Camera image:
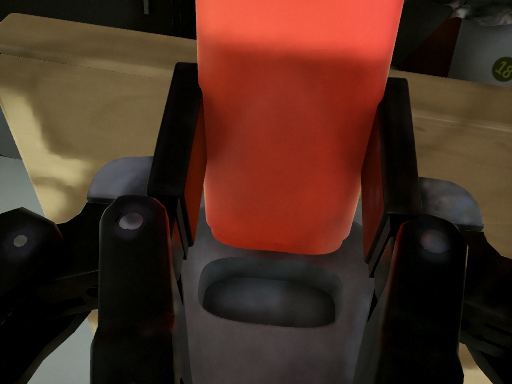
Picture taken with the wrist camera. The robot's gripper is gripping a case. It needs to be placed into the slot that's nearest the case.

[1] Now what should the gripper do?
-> Tilt the case's tail end 9° nearer to the camera, pivoting on its leading end. Move the case 17 mm nearer to the camera. Then slide it straight in.
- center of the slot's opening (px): (270, 291)
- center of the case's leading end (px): (277, 227)
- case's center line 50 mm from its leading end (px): (288, 100)
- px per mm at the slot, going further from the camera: 3.2
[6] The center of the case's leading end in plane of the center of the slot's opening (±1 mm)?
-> no
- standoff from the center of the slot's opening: 8 mm
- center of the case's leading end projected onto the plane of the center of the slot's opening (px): (276, 238)
